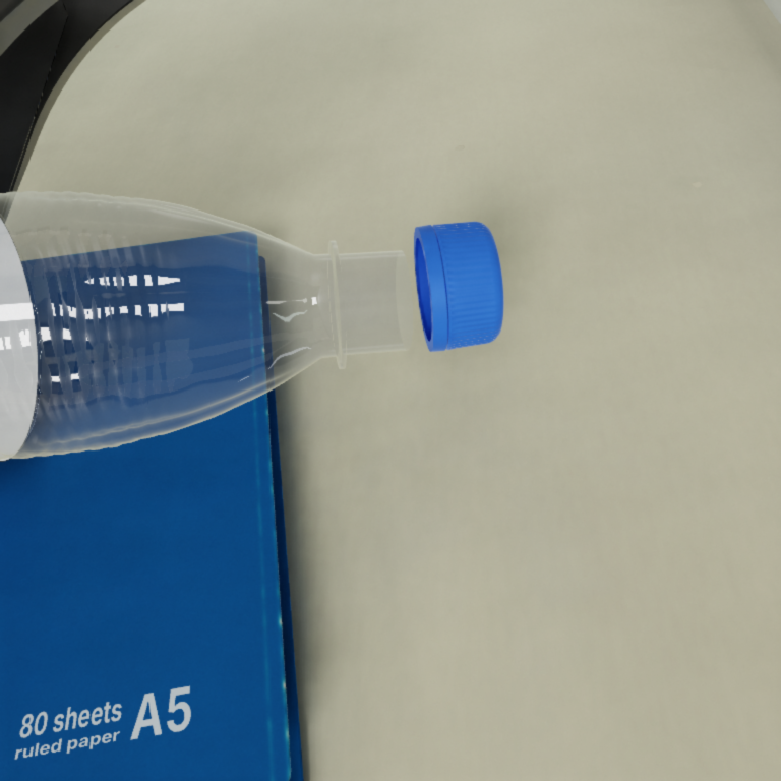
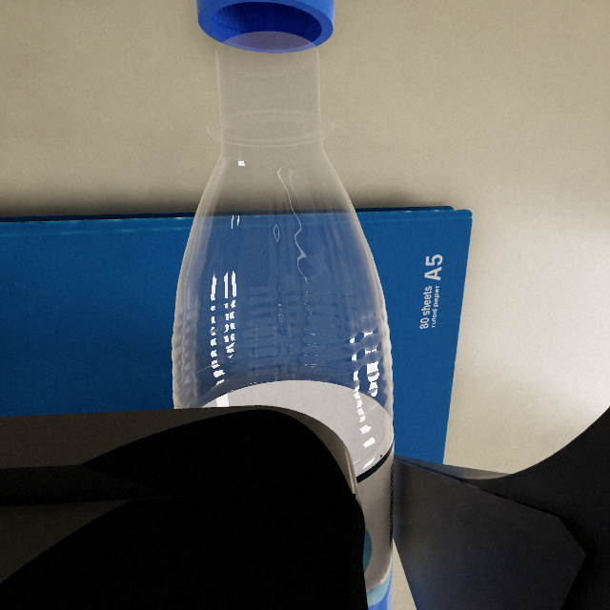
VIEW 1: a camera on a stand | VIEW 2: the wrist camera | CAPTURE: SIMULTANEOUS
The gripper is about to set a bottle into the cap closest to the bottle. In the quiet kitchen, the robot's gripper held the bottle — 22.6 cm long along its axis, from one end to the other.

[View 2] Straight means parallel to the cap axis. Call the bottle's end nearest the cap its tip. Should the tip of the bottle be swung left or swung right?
It should be swung right.
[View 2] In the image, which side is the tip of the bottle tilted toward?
Left
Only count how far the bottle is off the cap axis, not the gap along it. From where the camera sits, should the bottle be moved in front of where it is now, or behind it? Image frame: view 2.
in front
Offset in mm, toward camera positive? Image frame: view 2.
-2.1 mm
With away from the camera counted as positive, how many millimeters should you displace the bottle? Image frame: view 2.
-2.1 mm
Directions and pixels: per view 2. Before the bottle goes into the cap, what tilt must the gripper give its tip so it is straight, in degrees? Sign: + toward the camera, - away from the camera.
+5°
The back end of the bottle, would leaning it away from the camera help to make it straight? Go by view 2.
Yes
